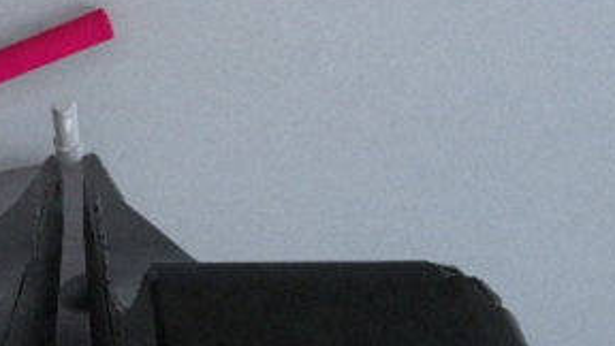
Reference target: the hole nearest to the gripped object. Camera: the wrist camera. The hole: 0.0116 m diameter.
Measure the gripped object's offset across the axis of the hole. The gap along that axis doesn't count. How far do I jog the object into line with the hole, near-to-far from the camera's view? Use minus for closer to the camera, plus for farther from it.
-8.1 mm
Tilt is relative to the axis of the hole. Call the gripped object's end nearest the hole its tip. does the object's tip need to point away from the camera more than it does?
no
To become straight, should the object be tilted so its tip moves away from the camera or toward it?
It should be tilted so its tip moves toward the camera.
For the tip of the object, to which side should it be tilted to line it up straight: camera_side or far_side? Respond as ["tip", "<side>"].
["tip", "camera_side"]
